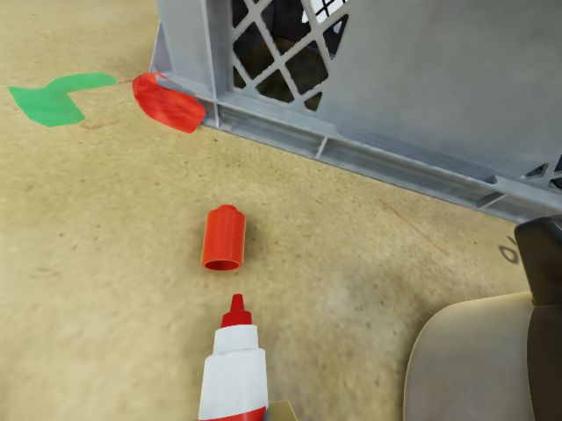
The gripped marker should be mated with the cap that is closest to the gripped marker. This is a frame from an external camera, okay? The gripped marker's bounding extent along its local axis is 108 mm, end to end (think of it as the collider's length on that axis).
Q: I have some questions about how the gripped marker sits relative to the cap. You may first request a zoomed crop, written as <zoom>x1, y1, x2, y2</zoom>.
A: <zoom>90, 131, 380, 421</zoom>
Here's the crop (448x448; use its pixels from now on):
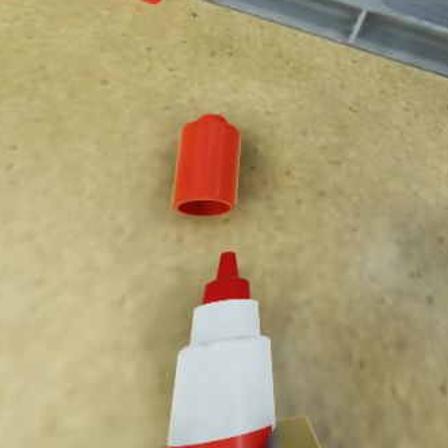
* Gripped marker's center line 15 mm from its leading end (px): [226, 338]

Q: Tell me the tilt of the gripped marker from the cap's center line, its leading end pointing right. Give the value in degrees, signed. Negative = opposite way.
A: -0.8
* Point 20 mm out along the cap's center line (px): [196, 296]
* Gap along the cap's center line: 12.8 mm
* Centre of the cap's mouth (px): [204, 208]

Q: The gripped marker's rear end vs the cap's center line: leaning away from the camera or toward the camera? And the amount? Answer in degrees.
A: 8.6° toward

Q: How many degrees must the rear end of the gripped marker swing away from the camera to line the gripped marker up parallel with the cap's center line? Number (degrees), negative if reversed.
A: 8.6
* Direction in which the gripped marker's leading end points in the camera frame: [-0.13, -0.74, 0.66]

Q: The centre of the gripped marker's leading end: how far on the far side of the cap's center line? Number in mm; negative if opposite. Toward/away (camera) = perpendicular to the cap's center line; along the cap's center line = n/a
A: -8.2

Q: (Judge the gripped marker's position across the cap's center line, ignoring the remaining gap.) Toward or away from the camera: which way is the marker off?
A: Toward the camera
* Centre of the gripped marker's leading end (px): [228, 254]
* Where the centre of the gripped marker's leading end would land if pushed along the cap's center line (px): [230, 198]
